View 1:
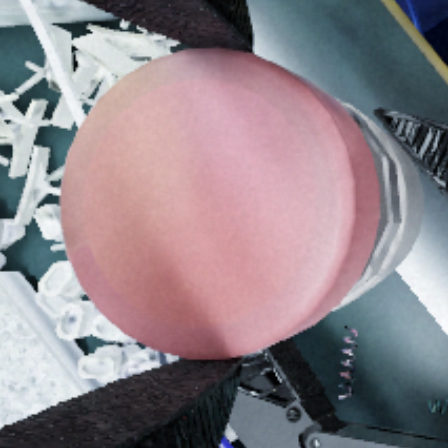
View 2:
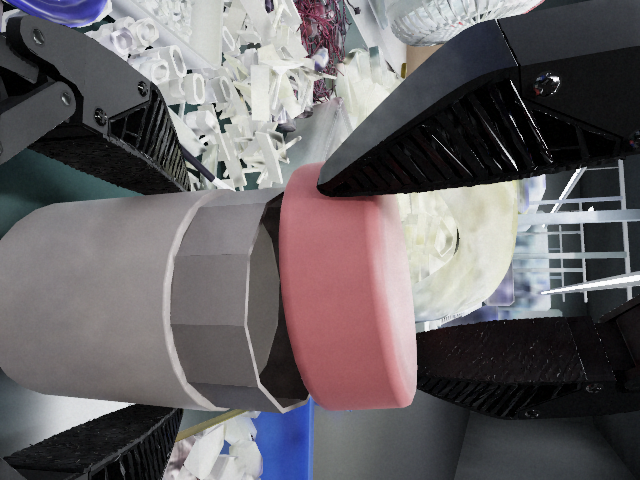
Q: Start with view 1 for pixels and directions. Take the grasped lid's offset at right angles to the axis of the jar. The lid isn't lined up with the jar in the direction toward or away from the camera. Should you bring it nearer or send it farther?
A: Nearer
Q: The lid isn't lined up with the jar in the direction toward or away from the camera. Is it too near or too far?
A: Too far
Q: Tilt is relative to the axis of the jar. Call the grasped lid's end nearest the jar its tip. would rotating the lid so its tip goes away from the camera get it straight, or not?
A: yes
